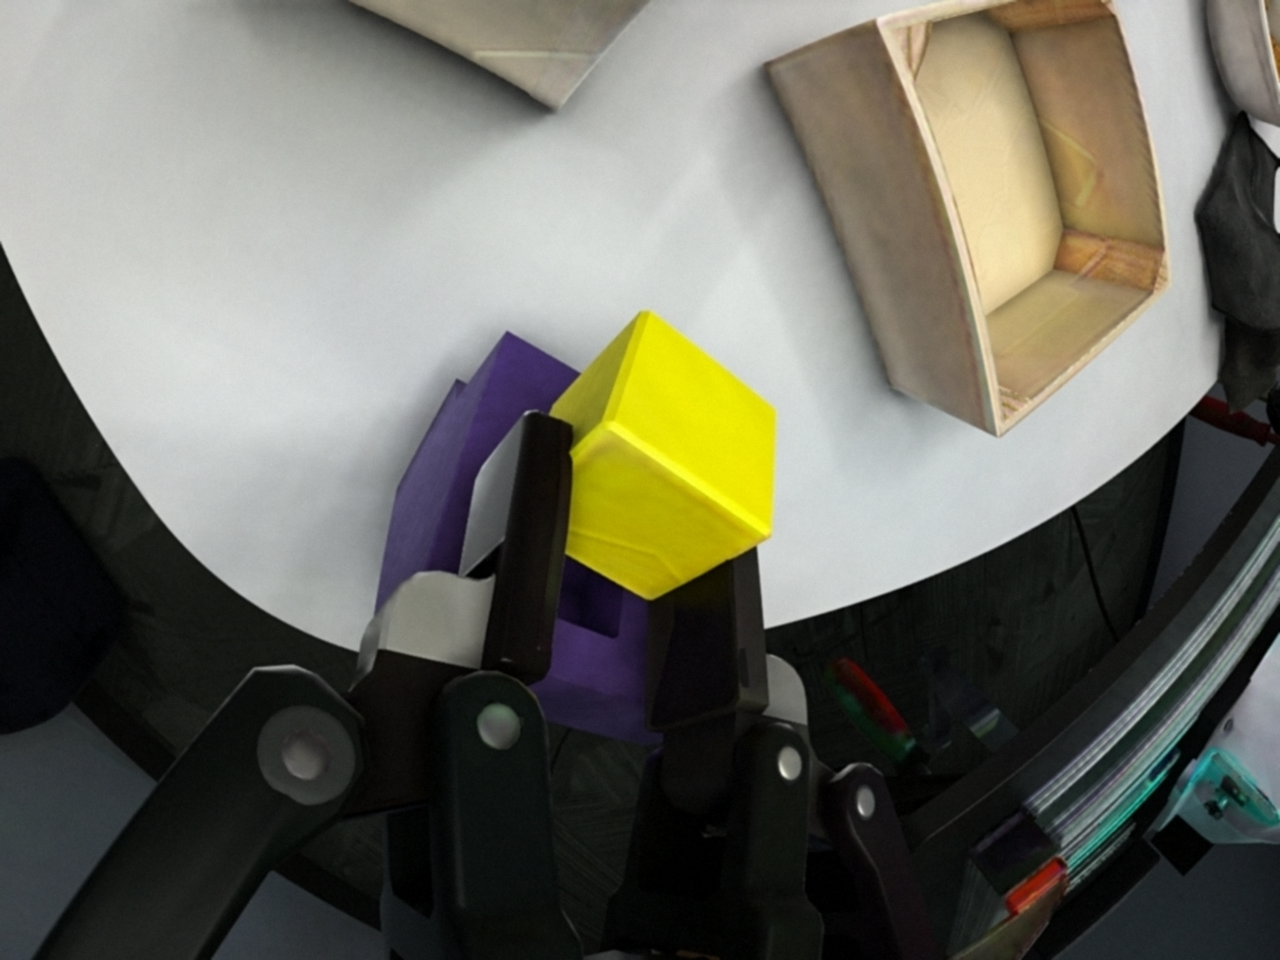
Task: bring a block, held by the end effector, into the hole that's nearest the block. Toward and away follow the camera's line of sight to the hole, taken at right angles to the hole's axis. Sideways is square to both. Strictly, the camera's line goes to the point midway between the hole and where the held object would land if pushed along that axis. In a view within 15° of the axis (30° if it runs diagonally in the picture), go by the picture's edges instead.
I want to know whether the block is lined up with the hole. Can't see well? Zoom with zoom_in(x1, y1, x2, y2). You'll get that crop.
zoom_in(440, 320, 850, 730)
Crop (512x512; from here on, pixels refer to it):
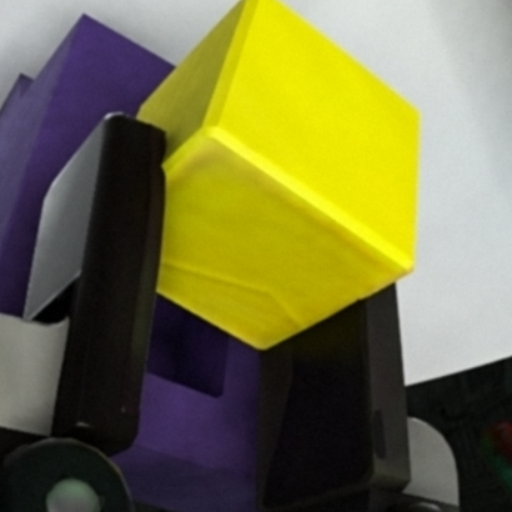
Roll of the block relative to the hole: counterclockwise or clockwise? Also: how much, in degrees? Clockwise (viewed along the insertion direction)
Clockwise, 7.3 deg
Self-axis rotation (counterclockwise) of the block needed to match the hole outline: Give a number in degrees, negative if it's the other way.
+7.3
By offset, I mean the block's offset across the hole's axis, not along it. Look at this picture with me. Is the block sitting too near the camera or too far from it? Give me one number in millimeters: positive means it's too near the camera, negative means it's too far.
-2 mm
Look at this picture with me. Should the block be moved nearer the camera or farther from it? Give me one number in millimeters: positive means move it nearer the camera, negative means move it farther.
+2 mm
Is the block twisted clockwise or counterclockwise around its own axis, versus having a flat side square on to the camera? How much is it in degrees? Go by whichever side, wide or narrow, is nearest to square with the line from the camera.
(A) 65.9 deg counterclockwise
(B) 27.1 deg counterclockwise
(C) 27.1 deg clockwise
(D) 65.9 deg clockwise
B
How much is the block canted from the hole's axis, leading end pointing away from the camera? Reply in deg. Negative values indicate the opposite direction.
+0.1
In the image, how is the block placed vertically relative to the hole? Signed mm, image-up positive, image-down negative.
+2 mm
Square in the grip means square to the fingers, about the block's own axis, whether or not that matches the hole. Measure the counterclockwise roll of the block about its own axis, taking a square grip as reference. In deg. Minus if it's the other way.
-11.6
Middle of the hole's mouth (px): (148, 282)
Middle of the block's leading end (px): (197, 227)
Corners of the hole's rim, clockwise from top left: (79, 165), (239, 244), (222, 400), (35, 327)
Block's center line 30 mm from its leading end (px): (338, 118)
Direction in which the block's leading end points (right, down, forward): [-0.60, 0.45, 0.66]
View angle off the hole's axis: 38.6 deg
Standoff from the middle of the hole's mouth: 14 mm
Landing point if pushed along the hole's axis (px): (148, 264)
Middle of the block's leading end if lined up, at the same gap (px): (198, 245)
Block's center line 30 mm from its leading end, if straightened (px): (339, 119)
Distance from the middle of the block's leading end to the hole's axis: 3 mm
